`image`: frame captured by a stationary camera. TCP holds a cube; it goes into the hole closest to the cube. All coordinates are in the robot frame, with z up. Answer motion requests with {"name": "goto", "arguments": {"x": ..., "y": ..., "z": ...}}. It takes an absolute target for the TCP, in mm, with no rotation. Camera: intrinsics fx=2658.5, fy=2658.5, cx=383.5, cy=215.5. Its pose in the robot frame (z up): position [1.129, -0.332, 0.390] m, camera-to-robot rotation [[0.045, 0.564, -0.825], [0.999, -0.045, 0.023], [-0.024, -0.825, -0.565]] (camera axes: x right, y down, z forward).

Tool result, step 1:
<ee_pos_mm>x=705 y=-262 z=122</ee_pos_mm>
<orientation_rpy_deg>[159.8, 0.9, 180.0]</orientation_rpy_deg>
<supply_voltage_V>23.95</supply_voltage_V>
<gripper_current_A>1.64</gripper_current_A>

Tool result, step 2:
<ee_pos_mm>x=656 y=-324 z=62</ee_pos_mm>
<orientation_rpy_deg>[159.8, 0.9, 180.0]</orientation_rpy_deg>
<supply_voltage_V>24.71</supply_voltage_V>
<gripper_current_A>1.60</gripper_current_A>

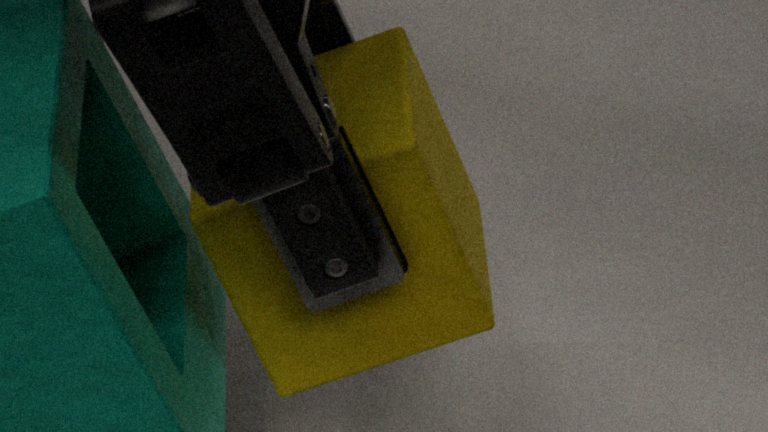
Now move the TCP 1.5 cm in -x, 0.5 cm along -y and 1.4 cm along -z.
{"name": "goto", "arguments": {"x": 641, "y": -329, "z": 48}}
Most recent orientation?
[159.8, 0.9, 180.0]
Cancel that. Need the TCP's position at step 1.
x=705 y=-262 z=122
